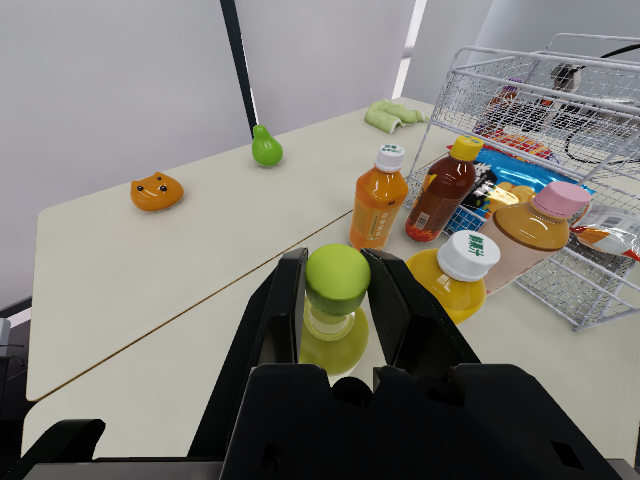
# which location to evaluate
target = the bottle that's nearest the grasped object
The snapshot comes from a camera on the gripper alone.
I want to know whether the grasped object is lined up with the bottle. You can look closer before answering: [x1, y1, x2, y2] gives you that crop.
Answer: [280, 250, 390, 360]
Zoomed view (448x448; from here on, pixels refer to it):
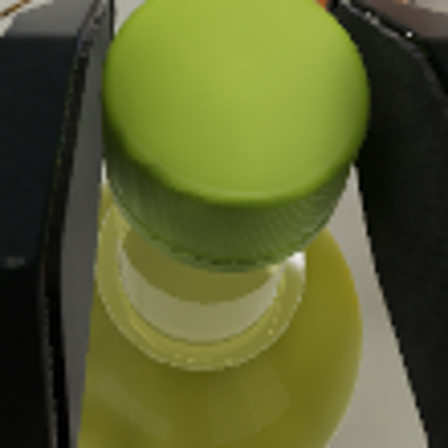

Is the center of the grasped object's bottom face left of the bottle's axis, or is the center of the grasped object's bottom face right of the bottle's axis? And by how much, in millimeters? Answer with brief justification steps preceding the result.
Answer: Leading end at (223, 153), bottle at (204, 211)
Gap along the axis ≈ 14.1 mm
Pushed straight on, it lands at (217, 200)
Its miss has a component of 11.7 px right
Scale that way ≈ 7.41 px/mm
Offset = 11.7 / 7.41 = 1.6 mm
Answer: right, 1.6 mm

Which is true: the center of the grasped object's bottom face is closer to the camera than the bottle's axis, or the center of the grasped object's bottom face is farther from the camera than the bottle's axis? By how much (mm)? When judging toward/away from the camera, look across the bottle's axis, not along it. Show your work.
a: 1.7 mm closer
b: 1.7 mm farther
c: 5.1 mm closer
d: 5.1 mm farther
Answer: Leading end at (223, 153), bottle at (204, 211)
Gap along the axis ≈ 14.1 mm
Pushed straight on, it lands at (217, 200)
Its miss has a component of 12.0 px farther from the camera
Scale that way ≈ 7.05 px/mm
Offset = 12.0 / 7.05 = 1.7 mm
Answer: b

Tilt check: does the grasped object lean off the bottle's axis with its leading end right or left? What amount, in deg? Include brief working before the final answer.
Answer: Leading end at (223, 153)
10 mm back along its center line: (229, 112)
If it were straight, that would be at (228, 112)
The difference has a component of 1.2 px right
At about 8.86 px/mm, that's 1.2 / 8.86 = 0.1 mm
Its back end leans asin(0.1 / 10) = 1° that way, so its leading end points left
Answer: left, 1°
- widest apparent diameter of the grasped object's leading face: 241 px
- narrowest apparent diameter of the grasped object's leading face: 218 px
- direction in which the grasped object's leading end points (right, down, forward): [-0.01, 0.64, 0.77]
